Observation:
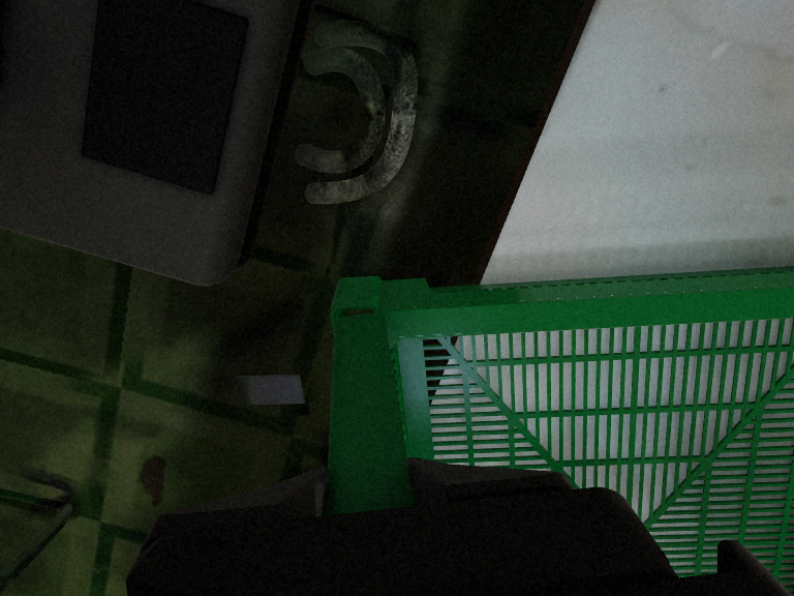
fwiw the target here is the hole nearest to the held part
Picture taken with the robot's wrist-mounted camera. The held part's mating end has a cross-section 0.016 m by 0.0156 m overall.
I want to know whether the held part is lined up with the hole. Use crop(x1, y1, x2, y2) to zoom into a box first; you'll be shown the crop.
crop(270, 240, 450, 420)
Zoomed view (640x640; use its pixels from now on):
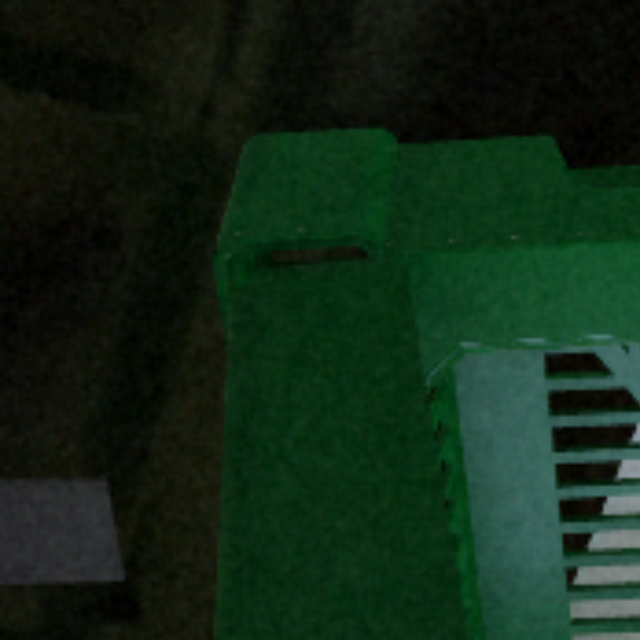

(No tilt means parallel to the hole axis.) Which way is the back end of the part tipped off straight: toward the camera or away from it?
The back end is tipped toward the camera.

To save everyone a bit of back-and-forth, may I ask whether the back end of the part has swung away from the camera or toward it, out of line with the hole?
Toward

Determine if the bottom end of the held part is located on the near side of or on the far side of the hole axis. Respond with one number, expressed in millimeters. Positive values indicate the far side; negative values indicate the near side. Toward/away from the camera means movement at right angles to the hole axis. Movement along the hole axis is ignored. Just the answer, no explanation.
-1

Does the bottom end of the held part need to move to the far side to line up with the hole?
Yes

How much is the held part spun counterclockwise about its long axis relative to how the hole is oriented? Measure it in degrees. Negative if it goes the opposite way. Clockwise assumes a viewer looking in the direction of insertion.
-2.0

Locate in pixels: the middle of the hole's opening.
(305,312)

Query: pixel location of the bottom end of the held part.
(322,330)

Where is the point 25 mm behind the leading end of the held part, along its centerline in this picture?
(326,403)

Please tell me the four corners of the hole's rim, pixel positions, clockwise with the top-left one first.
(223,254), (368,245), (384,369), (243,376)

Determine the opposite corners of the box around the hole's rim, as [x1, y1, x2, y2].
[223, 245, 384, 376]

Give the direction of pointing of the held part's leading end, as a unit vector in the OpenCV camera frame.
[-0.06, -0.25, 0.97]

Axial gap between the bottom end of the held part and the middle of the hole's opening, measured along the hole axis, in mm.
5 mm

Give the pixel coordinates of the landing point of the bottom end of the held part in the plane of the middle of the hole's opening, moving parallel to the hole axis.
(326,307)

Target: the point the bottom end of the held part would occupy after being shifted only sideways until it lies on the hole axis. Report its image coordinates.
(300,335)
